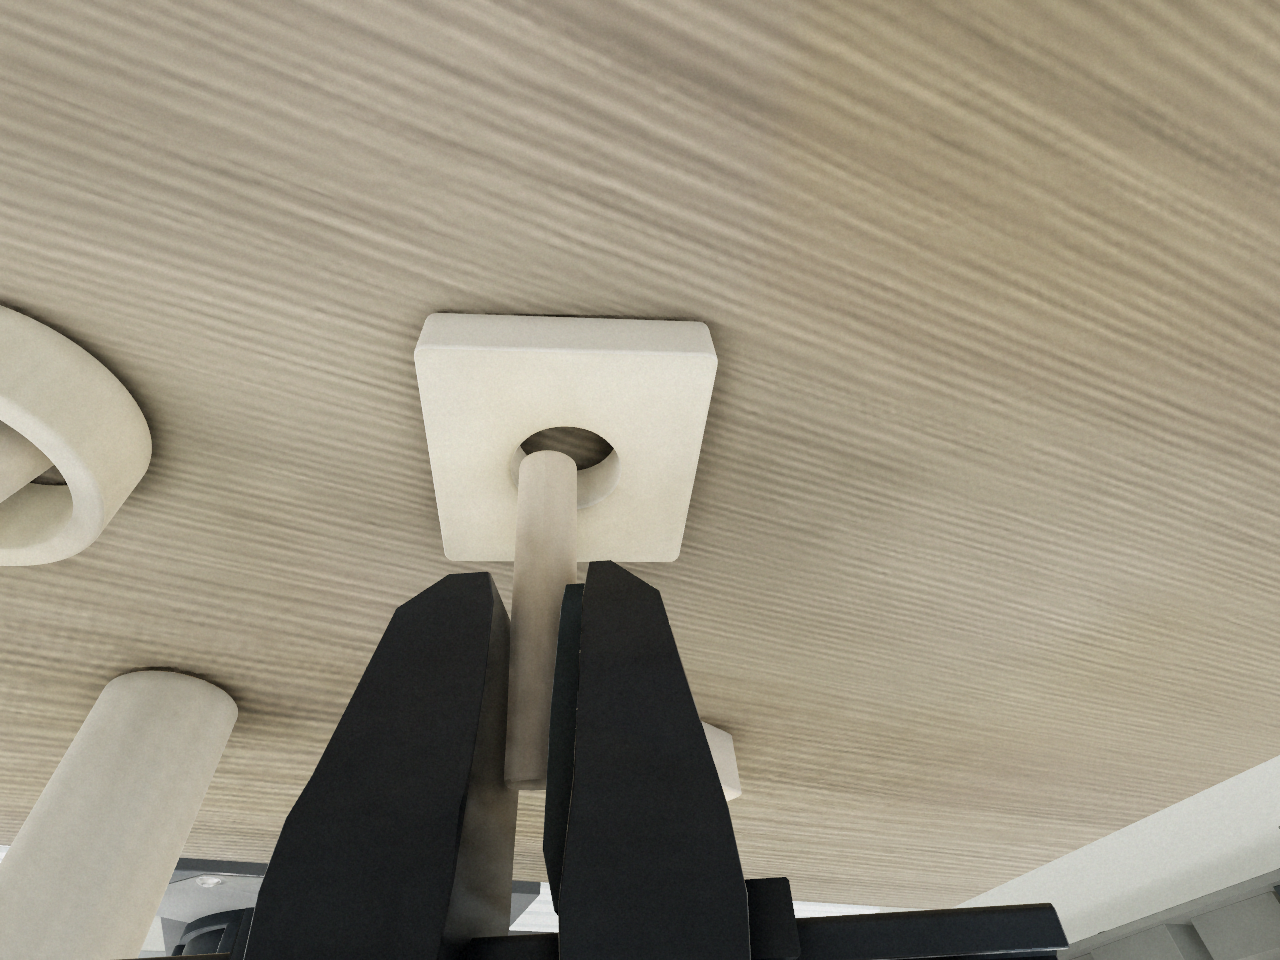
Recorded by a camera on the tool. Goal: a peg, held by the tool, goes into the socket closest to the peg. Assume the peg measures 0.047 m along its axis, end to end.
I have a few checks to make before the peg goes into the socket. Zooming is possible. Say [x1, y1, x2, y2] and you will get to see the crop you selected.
[420, 280, 810, 670]
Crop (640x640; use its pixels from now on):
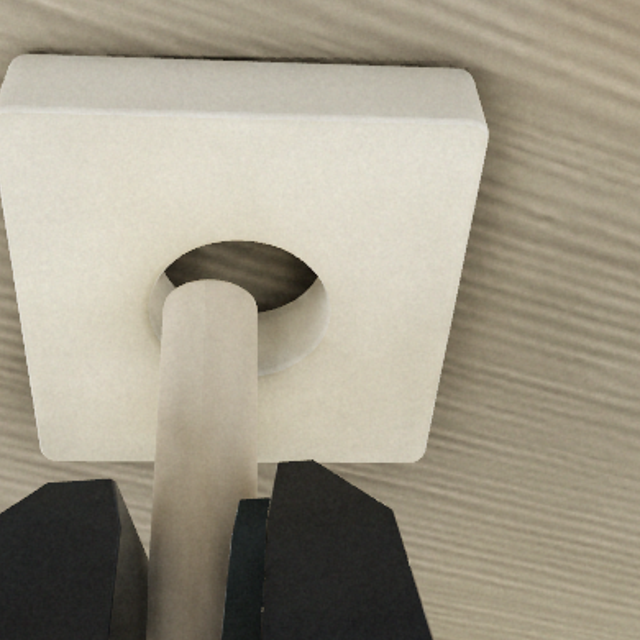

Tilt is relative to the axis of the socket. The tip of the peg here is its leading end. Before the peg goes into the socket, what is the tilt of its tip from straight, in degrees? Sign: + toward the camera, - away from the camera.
+15°

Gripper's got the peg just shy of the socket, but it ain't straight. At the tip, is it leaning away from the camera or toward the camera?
Toward

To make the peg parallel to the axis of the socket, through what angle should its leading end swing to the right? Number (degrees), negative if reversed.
+1

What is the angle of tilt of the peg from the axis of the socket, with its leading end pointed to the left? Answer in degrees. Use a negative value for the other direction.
+1

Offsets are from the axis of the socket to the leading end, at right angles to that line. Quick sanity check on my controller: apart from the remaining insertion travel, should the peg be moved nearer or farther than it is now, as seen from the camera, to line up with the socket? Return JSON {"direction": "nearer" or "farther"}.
{"direction": "farther"}
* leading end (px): (210, 303)
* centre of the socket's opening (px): (240, 314)
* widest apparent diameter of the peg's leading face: 93 px
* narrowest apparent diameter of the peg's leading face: 52 px
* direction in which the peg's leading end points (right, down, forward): [-0.05, -0.84, 0.54]
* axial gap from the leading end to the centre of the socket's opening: 1.7 mm
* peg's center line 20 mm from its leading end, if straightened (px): (201, 460)
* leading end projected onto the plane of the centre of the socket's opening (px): (211, 291)
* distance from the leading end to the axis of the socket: 4.0 mm
